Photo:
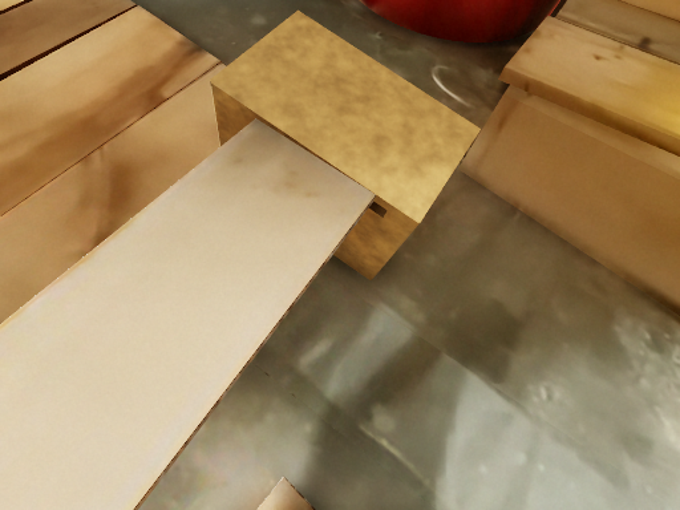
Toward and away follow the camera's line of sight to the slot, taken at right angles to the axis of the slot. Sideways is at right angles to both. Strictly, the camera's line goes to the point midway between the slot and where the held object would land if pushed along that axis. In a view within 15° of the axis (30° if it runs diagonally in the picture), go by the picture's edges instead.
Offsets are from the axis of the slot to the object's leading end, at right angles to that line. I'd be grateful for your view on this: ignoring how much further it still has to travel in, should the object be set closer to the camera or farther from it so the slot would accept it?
farther

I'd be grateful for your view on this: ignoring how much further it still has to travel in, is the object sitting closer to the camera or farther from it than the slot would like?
closer

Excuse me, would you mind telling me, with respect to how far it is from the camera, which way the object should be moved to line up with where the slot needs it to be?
Farther from the camera

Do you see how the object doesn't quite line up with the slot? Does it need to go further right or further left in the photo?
It needs to go further right.

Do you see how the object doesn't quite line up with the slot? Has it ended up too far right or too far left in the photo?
It's ended up too far left.

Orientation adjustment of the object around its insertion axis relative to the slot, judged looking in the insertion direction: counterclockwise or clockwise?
clockwise

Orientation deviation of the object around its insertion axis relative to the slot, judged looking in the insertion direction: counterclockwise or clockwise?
counterclockwise

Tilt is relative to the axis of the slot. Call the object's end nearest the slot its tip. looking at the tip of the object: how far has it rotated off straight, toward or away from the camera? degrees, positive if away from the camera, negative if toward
+8°

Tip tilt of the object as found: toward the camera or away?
As found, the tip is tilted 8° away from the camera.

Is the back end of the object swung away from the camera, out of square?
No
